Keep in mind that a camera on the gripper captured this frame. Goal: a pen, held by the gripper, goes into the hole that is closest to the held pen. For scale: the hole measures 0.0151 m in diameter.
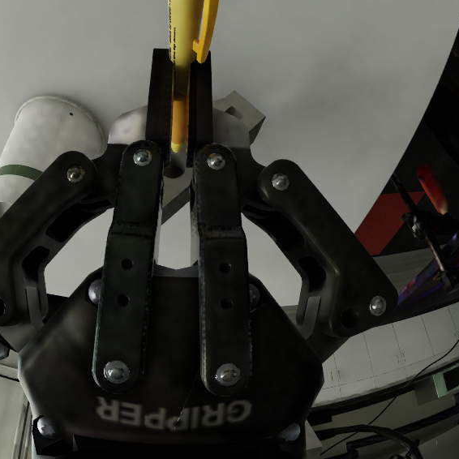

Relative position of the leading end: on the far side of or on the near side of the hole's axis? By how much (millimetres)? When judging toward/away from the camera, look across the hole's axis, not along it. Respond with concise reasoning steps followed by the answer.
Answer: Leading end at [176, 149], hole at [172, 166]
Gap along the axis ≈ 13.0 mm
Pushed straight in, it lands at [176, 159]
Its miss has a component of 7.1 px to the far side
Scale that way ≈ 1.6 px/mm
Offset = 7.1 / 1.6 = 4.4 mm
=> 4.4 mm to the far side

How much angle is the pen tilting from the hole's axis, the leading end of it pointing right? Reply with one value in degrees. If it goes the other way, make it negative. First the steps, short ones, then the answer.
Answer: Leading end at [176, 149]
50 mm back along its center line: [179, 96]
If it were straight, that would be at [178, 97]
The difference has a component of 1.4 px right
At about 2.43 px/mm, that's 1.4 / 2.43 = 0.6 mm
Its tail end leans asin(0.6 / 50) = 1° that way, so its leading end points left
=> -1

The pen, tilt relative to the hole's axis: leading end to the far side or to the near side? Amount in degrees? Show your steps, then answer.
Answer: Leading end at [176, 149]
50 mm back along its center line: [179, 96]
If it were straight, that would be at [178, 97]
The difference has a component of 0.5 px to the far side
At about 2.01 px/mm, that's 0.5 / 2.01 = 0.2 mm
Its tail end leans asin(0.2 / 50) = 0° that way
=> 0°
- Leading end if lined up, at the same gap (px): [172, 156]
